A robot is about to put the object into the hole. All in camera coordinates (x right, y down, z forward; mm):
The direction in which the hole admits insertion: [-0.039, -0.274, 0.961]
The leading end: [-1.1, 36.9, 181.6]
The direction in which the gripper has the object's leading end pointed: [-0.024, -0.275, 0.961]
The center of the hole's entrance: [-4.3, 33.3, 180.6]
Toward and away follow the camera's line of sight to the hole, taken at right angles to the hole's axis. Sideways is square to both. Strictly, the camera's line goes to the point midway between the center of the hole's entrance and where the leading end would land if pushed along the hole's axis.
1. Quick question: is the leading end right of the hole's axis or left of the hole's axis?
right
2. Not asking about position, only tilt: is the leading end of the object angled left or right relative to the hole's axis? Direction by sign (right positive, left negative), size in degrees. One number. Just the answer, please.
1
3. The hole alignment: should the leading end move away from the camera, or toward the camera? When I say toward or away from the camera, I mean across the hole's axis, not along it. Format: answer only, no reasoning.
toward
